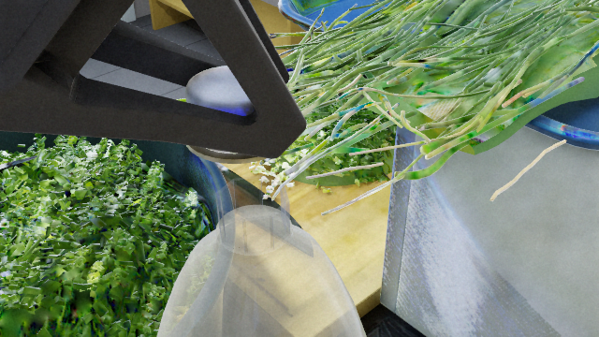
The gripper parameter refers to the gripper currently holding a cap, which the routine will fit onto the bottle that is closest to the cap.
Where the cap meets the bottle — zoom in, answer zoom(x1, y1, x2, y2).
zoom(100, 20, 360, 280)
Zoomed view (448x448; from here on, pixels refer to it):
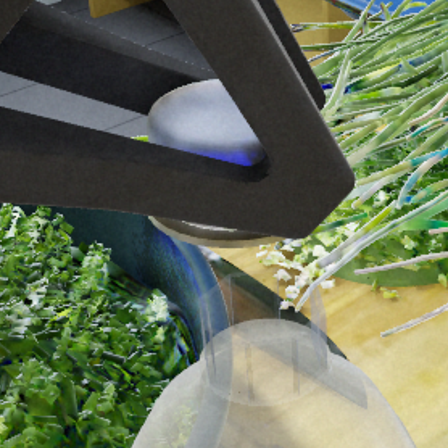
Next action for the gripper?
Tilt the cap's tail end 4 deg toward the viewer, pivoting on its lower end. Move the cap 3 mm to the right and 3 mm away from the viewer. Then slide it straight on.
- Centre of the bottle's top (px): (261, 305)
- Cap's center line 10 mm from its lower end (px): (235, 151)
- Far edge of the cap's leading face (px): (235, 159)
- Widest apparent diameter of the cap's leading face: 181 px
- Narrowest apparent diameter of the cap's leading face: 88 px
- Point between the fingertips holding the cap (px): (316, 164)
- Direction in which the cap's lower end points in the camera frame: [-0.01, 0.85, 0.53]
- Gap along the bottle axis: 27 mm
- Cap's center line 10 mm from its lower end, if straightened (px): (234, 153)
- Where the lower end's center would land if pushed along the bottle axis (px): (245, 315)
